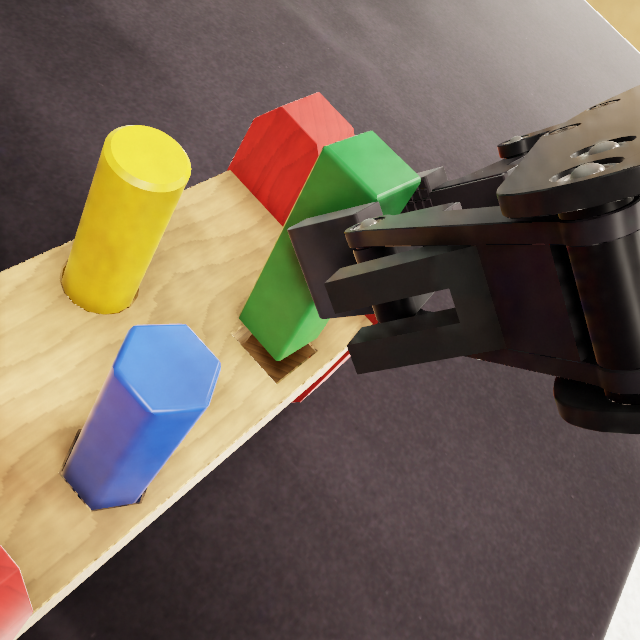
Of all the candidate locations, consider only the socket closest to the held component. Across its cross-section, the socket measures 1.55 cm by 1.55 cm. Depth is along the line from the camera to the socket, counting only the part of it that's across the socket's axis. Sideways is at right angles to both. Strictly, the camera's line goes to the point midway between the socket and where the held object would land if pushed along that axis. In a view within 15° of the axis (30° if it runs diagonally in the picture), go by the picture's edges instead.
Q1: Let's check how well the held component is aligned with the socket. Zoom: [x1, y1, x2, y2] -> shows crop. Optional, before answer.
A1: [160, 130, 470, 440]
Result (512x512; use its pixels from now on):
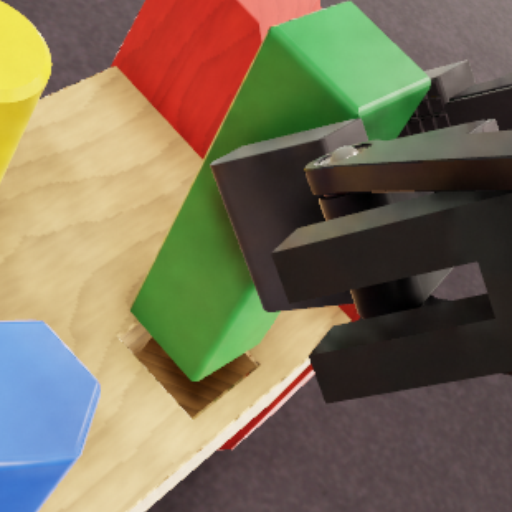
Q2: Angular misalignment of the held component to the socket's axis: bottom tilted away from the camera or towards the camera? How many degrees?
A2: 1 degree towards
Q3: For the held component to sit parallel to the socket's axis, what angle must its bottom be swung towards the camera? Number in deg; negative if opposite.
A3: -1
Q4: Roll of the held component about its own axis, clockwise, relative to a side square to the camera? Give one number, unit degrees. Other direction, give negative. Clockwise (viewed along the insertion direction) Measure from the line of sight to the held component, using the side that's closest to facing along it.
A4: 24
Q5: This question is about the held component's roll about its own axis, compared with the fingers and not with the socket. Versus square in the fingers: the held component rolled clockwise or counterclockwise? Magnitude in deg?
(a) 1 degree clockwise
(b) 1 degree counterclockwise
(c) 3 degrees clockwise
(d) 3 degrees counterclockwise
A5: c
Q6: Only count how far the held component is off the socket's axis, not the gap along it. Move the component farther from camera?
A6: No
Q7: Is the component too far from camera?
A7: Yes
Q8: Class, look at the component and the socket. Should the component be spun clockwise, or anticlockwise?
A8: anticlockwise
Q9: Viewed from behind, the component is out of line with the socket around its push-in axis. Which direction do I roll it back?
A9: Counterclockwise
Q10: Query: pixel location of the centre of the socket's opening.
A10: (190, 350)
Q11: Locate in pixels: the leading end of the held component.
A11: (194, 328)
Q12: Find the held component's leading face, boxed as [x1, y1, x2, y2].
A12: [124, 272, 261, 387]
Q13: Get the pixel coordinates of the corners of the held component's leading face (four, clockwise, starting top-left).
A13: (124, 311), (196, 272), (261, 344), (191, 387)
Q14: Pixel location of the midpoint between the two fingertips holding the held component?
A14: (312, 195)
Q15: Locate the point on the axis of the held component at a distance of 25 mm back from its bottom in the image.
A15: (258, 218)
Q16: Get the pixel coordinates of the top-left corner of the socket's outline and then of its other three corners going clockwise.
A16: (119, 335), (188, 288), (258, 364), (192, 417)
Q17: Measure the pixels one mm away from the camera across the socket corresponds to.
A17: 5.4
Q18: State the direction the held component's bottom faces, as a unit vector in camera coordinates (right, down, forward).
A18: [-0.38, 0.58, 0.72]
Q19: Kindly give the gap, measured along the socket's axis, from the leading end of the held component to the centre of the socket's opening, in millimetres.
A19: 1
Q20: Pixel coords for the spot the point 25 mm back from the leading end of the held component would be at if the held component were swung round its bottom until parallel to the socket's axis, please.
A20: (272, 231)
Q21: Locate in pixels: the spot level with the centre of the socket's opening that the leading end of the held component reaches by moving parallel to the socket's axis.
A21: (191, 331)
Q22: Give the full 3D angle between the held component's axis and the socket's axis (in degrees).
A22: 6
